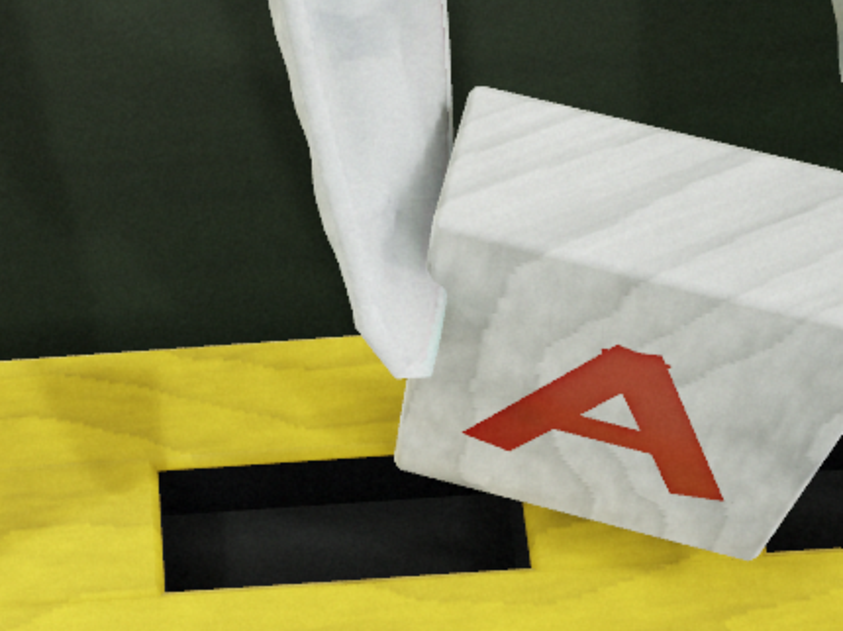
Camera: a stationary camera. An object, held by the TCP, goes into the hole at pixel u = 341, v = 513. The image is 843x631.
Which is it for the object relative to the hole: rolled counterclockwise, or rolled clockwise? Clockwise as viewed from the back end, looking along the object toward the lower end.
clockwise

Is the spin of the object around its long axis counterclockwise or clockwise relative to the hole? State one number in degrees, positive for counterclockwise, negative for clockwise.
-20

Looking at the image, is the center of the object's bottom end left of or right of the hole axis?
right

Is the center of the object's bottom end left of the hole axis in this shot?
no

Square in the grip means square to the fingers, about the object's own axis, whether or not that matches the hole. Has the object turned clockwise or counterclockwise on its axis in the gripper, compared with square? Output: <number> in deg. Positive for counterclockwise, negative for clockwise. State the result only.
-19

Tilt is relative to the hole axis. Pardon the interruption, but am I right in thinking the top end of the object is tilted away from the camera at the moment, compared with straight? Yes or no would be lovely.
No

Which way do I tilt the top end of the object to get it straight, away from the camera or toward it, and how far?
Away from the camera, 8 degrees

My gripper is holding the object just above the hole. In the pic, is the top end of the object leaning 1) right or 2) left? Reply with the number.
1

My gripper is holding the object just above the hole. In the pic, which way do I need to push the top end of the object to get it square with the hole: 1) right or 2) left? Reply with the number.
2
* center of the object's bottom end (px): [586, 457]
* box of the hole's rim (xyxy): [153, 436, 536, 593]
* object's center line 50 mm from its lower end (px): [672, 241]
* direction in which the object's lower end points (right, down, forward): [0.07, 0.32, 0.95]
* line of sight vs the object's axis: 20°
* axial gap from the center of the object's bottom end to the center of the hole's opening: 1.24 cm
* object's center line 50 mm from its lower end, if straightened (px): [658, 156]
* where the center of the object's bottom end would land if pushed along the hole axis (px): [572, 514]
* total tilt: 8°
